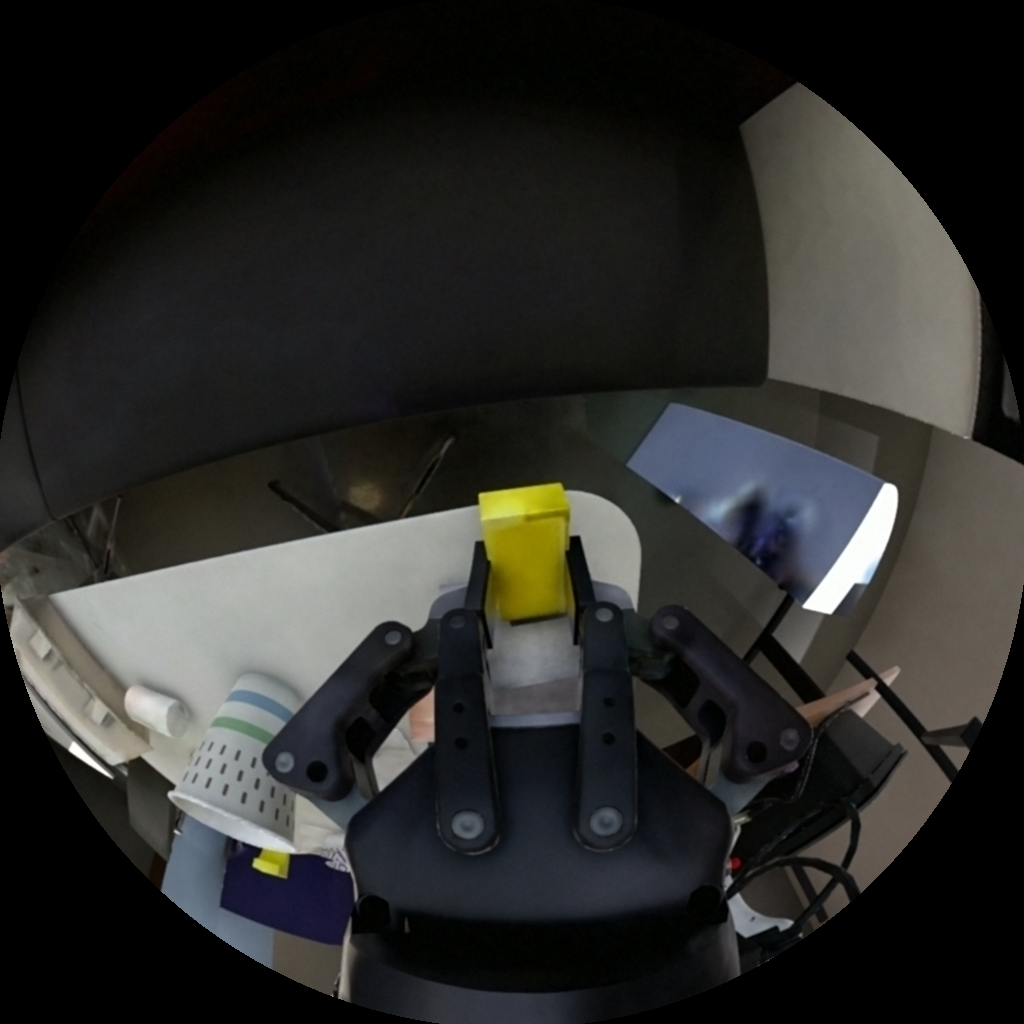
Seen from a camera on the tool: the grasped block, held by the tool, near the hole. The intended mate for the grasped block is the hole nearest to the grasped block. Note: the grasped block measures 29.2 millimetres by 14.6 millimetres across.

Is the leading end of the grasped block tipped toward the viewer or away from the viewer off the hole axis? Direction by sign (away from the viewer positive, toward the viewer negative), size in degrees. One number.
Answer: +15.2
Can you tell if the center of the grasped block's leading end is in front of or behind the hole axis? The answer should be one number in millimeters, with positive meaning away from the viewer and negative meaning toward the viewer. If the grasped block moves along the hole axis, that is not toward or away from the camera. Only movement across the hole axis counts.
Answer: -1.6
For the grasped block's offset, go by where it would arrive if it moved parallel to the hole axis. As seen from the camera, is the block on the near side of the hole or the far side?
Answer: near
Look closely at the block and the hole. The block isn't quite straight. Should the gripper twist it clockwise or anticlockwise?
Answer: anticlockwise
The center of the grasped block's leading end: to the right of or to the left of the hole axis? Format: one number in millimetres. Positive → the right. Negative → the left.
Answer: -5.5
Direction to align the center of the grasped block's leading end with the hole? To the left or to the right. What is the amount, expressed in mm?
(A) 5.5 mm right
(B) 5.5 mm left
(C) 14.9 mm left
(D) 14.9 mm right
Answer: A
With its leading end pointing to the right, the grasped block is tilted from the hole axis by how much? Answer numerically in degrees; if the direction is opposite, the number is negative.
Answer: -0.1
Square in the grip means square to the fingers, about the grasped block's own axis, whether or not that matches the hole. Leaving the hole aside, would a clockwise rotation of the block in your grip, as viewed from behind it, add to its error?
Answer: No
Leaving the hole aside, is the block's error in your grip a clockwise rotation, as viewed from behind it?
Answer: No
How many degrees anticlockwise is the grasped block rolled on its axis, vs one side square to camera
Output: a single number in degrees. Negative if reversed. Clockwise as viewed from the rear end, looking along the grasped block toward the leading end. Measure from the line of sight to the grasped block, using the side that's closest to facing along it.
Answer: +4.9
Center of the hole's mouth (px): x=543, y=607
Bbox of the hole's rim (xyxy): [505, 590, 583, 626]
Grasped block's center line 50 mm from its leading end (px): x=524, y=523
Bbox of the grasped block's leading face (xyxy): [497, 587, 565, 622]
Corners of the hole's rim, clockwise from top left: x=505, y=601, x=571, y=590, x=583, y=613, x=510, y=626
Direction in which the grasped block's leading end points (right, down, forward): [0.08, 0.76, 0.64]
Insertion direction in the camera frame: [0.08, 0.90, 0.42]
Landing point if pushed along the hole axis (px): x=531, y=610
